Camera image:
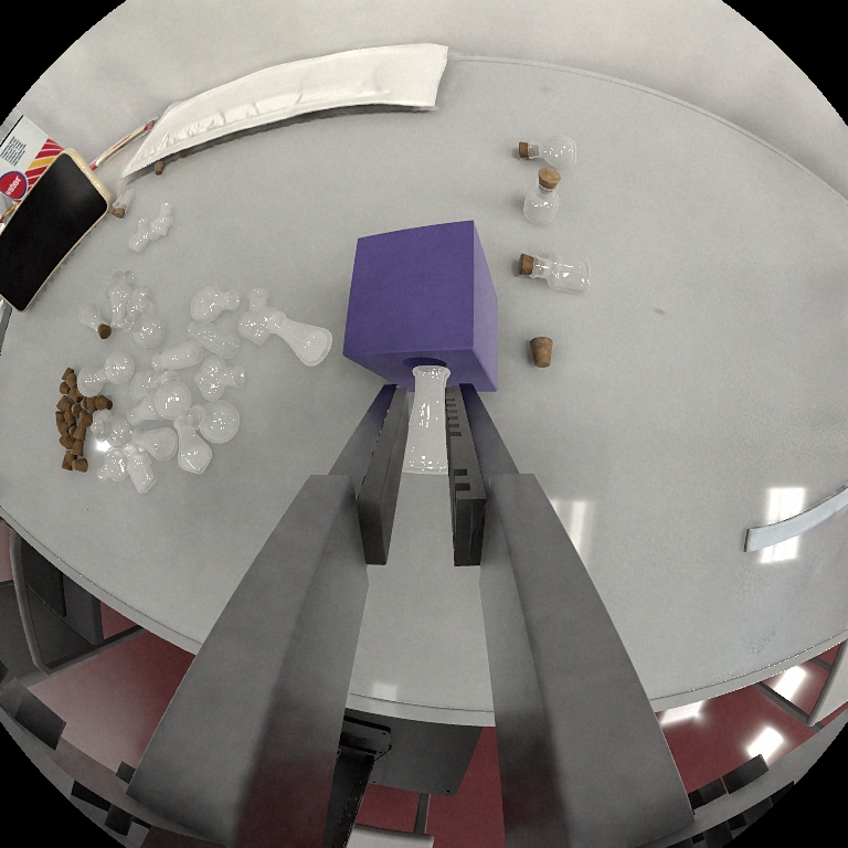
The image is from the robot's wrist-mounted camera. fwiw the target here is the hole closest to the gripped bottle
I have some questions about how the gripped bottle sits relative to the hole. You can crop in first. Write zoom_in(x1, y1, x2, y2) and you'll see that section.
zoom_in(340, 320, 530, 510)
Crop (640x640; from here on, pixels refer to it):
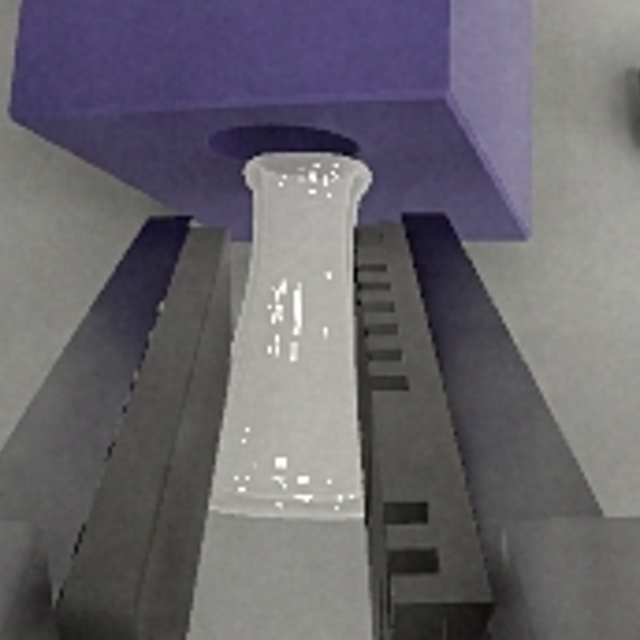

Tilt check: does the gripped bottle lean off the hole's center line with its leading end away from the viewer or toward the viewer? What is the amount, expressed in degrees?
toward, 0.1 degrees

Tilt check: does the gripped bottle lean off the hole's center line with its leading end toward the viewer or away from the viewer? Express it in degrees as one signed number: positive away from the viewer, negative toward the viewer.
-0.1

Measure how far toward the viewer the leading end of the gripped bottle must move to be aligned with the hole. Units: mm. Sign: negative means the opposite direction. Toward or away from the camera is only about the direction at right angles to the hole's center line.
4

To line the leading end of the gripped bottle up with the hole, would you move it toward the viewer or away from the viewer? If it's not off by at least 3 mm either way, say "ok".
toward

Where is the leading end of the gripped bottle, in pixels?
[308, 164]

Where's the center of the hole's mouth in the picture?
[282, 146]

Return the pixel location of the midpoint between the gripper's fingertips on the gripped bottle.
[297, 291]

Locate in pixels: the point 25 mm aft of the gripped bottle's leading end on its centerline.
[293, 473]

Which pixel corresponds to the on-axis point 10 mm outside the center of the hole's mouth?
[275, 271]

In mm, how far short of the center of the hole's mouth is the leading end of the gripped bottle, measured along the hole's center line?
0 mm

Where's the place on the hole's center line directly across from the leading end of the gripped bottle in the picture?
[281, 150]

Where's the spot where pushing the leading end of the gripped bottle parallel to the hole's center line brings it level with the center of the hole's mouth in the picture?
[308, 160]

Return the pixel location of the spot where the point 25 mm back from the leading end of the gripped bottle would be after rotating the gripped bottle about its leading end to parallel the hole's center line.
[293, 473]

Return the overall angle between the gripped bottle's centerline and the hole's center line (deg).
0.2 degrees
